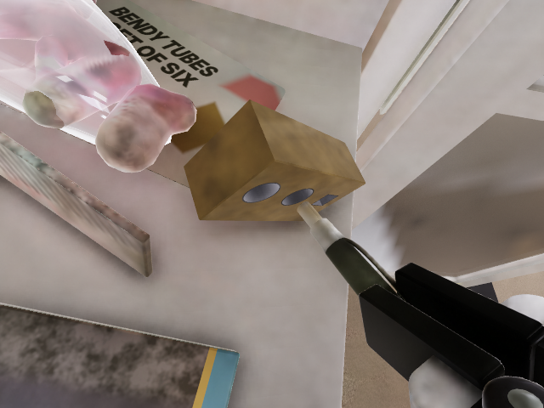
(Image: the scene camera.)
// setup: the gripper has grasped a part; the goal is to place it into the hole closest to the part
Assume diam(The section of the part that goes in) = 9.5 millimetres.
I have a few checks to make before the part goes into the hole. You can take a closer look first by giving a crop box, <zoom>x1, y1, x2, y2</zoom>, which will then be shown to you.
<zoom>250, 150, 380, 280</zoom>
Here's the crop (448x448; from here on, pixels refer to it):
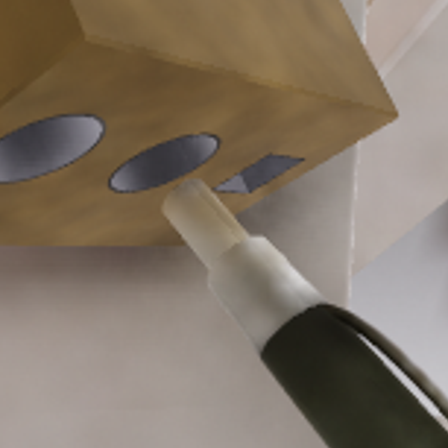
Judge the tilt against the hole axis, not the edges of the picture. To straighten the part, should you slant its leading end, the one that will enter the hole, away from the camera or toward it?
toward
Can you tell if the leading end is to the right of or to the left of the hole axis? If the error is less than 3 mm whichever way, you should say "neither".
neither
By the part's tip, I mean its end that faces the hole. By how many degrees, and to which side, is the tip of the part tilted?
15° to the left
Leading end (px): (181, 195)
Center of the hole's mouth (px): (164, 164)
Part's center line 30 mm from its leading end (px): (343, 387)
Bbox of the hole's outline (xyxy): [112, 135, 216, 190]
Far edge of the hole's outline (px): (171, 180)
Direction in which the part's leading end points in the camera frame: [-0.51, -0.67, 0.54]
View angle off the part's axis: 61°
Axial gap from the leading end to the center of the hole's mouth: 4.4 mm
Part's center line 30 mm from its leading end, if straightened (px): (282, 433)
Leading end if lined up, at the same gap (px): (178, 196)
